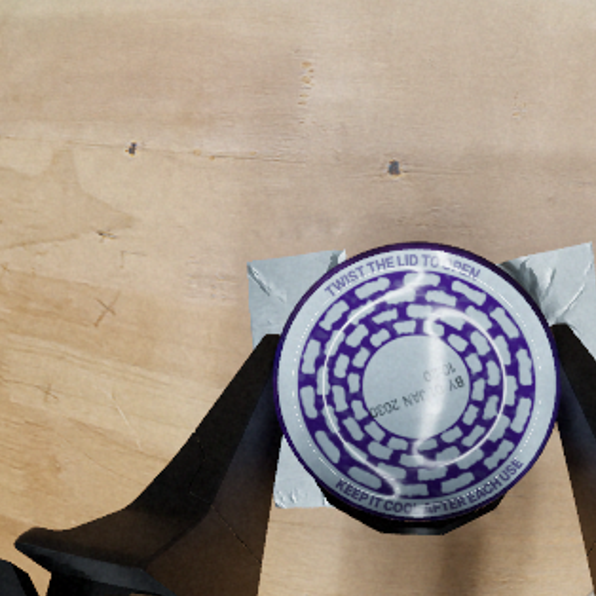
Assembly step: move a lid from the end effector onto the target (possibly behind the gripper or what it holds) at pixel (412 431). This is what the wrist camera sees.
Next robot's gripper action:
Shift the lid 1.3 mm left and 14.6 mm down in the image. Then guide it straight on.
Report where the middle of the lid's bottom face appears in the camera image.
(417, 381)
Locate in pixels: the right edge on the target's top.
(532, 430)
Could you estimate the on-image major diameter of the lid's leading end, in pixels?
279
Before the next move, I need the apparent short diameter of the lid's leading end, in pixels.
268
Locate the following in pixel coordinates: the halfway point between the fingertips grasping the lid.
(408, 344)
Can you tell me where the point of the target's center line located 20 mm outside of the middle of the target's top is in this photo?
(408, 455)
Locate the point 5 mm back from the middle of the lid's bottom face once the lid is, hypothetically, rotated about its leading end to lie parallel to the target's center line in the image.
(416, 385)
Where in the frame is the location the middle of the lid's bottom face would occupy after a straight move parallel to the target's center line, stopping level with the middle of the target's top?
(418, 376)
